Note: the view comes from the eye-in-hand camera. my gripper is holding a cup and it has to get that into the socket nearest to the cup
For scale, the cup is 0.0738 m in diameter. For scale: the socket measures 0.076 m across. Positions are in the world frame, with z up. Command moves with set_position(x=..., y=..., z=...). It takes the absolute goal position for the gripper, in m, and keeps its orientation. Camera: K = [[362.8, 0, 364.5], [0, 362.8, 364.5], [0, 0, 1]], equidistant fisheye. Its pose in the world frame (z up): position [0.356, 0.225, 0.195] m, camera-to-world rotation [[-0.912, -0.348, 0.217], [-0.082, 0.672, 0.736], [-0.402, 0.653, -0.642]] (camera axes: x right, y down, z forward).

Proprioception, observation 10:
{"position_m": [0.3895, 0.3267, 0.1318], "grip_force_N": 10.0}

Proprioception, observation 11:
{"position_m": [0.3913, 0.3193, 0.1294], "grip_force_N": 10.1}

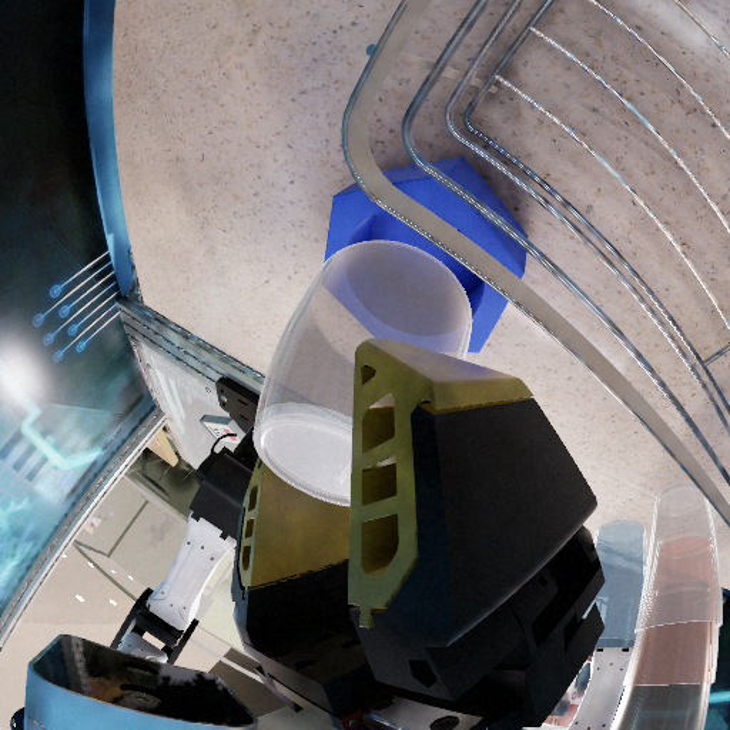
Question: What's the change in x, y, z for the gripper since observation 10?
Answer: [0.0018, -0.0074, -0.0024]

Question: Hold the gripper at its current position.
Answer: set_position(x=0.3913, y=0.3193, z=0.1294)
